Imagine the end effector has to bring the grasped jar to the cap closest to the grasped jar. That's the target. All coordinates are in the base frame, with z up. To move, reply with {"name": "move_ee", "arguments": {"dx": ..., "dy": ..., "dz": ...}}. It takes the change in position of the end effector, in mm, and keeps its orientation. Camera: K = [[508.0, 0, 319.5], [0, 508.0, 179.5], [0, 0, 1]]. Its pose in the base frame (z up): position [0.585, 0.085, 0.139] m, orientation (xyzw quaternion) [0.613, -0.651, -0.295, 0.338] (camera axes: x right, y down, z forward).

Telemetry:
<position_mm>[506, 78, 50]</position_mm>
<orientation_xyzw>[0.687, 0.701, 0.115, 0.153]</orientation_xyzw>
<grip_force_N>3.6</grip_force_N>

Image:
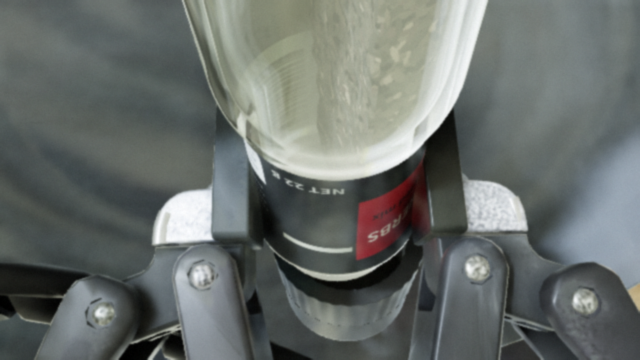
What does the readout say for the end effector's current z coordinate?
50

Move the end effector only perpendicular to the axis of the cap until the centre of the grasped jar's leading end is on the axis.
{"name": "move_ee", "arguments": {"dx": 0, "dy": -3, "dz": -2}}
